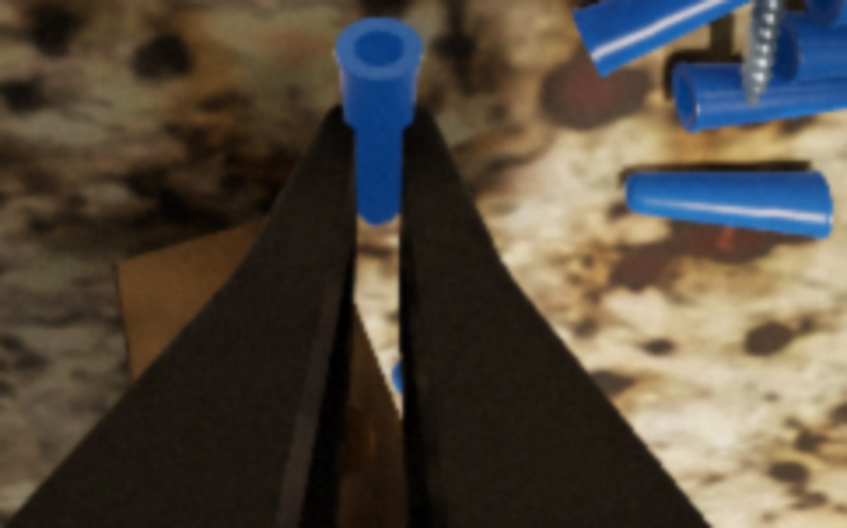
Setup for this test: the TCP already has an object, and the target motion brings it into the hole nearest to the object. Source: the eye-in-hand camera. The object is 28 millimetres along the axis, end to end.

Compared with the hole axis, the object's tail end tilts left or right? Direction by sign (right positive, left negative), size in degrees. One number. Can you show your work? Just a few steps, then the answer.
Leading end at [378, 211]
20 mm back along its center line: [378, 99]
If it were straight, that would be at [382, 87]
The difference has a component of 3.3 px left
At about 8.91 px/mm, that's 3.3 / 8.91 = 0.4 mm
Its tail end leans asin(0.4 / 20) = 1° that way, so its leading end points right
=> -1
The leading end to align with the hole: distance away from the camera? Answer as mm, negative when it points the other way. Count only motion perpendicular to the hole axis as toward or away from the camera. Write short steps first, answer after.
Leading end at [378, 211], hole at [338, 440]
Gap along the axis ≈ 22.3 mm
Pushed straight in, it lands at [374, 327]
Its miss has a component of 111.8 px away from the camera
Scale that way ≈ 7.7 px/mm
Offset = 111.8 / 7.7 = 14.5 mm
=> -14.5
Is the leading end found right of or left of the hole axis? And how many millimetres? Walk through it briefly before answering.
Leading end at [378, 211], hole at [338, 440]
Gap along the axis ≈ 22.3 mm
Pushed straight in, it lands at [374, 327]
Its miss has a component of 34.4 px right
Scale that way ≈ 7.85 px/mm
Offset = 34.4 / 7.85 = 4.4 mm
=> 4.4 mm right
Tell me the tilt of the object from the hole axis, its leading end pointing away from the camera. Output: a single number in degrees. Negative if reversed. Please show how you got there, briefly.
If it were straight, the object would be seen about 41° from end-on
It's seen about 36° from end-on
Its tail end leans 41 - 36 = 5° towards the camera, so its leading end points away from the camera
=> 5
